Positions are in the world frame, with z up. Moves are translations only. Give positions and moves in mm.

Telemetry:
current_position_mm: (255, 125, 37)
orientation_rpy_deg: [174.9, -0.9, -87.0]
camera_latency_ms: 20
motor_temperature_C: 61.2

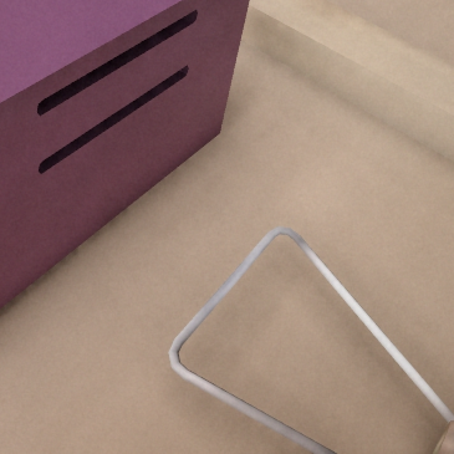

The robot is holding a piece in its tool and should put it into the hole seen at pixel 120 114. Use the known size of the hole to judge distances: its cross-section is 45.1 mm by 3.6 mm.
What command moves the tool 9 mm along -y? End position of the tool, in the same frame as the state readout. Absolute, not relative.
(255, 116, 37)
